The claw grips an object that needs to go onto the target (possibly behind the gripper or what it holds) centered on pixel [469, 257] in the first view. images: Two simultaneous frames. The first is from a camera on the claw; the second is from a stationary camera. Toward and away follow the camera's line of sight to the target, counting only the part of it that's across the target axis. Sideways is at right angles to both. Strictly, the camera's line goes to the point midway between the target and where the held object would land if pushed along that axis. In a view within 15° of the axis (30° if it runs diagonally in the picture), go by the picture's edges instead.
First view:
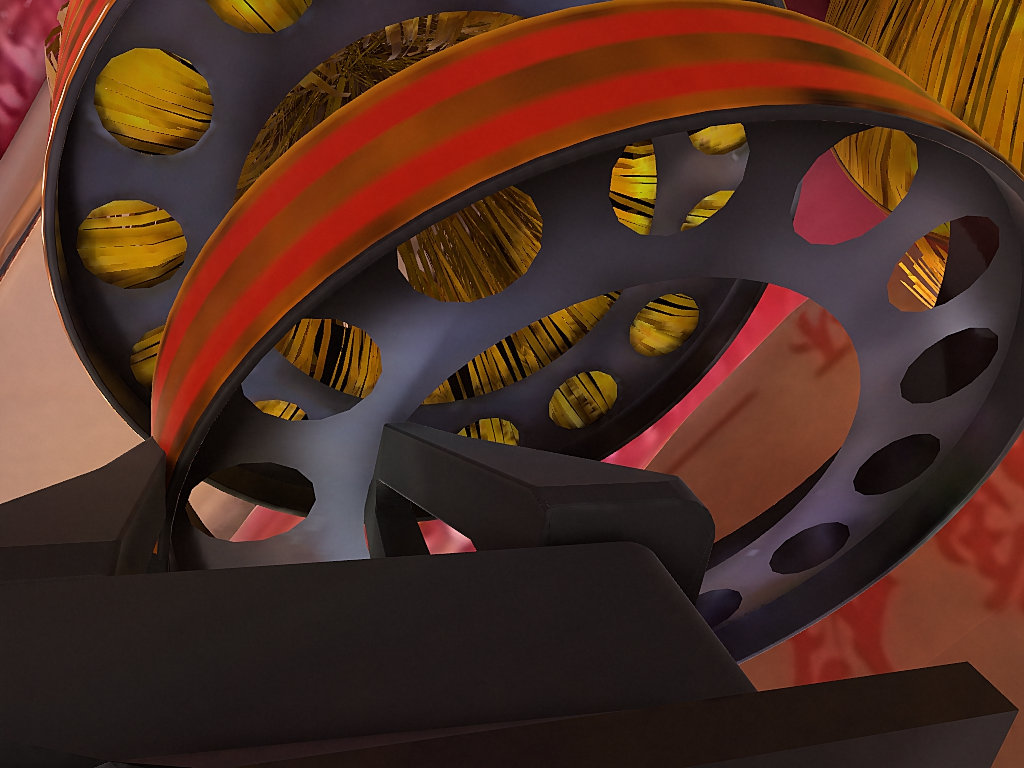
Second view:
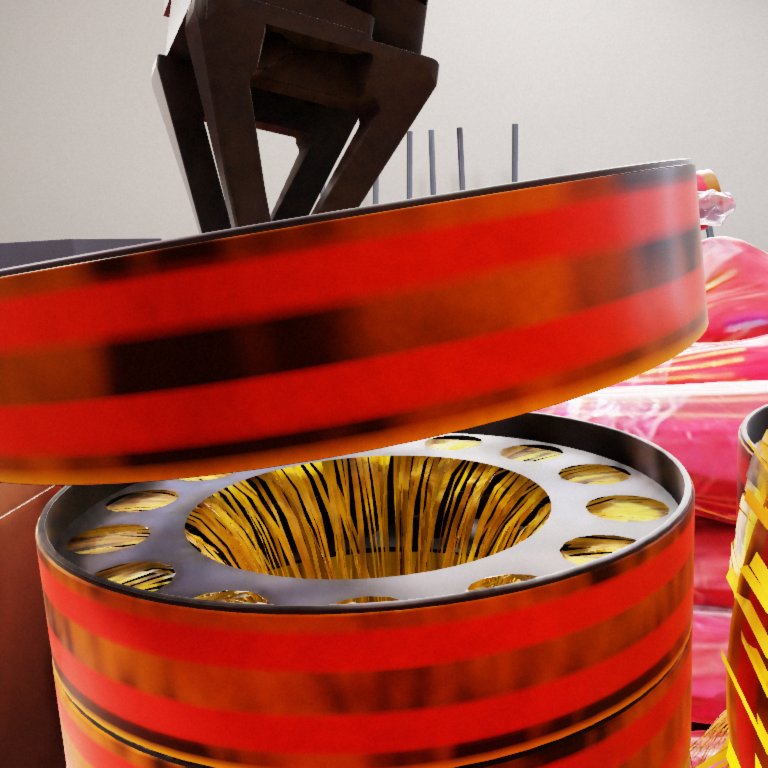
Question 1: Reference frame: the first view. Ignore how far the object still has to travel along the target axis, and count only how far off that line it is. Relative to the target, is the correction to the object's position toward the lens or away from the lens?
Toward the lens
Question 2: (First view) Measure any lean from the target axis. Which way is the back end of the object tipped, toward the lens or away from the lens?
Away from the lens
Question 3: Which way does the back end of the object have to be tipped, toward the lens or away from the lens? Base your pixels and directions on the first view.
Toward the lens
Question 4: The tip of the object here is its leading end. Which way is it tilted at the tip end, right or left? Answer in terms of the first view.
right
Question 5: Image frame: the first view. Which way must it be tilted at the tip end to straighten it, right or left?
left
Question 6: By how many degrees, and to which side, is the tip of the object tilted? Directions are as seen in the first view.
4.7° to the right
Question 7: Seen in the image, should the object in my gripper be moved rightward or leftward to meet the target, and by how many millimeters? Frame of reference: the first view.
Leftward, 5.8 mm
